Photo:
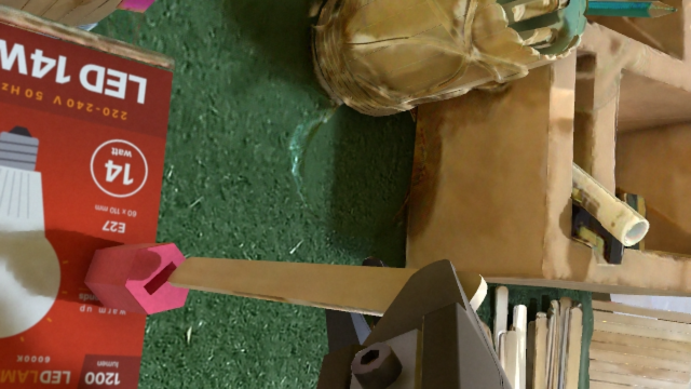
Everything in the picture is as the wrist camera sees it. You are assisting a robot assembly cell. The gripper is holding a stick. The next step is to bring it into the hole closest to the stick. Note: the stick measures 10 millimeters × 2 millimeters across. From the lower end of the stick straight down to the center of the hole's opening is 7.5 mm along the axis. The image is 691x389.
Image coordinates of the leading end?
(178, 271)
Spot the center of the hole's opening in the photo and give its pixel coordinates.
(161, 278)
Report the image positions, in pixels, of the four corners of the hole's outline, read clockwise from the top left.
(143, 286), (172, 261), (179, 270), (150, 295)
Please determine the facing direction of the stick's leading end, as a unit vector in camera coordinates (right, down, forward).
[-0.57, 0.05, 0.82]
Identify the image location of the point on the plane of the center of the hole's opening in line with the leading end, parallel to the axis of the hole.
(168, 270)
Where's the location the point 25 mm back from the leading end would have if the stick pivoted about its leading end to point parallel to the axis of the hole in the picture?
(215, 273)
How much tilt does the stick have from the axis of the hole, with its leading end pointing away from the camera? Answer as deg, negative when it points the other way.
1
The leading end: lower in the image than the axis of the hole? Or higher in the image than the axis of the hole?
Higher
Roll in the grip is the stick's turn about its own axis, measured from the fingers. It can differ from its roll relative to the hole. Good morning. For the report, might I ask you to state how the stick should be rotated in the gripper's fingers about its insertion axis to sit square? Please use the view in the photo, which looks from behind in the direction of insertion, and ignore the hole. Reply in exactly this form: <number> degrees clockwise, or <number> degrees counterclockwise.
7 degrees clockwise
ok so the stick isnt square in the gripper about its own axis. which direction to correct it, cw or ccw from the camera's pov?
cw
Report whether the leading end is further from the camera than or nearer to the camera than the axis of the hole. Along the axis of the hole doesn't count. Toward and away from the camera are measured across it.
Further
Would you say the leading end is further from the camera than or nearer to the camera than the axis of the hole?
Further
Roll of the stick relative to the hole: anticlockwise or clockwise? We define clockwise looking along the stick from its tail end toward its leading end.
Anticlockwise
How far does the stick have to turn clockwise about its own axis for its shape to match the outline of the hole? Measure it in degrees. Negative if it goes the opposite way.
6
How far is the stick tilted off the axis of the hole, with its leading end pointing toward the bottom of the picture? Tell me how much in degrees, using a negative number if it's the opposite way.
-1
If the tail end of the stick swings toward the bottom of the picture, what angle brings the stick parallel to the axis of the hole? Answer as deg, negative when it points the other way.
-1
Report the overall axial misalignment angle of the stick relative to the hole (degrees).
1
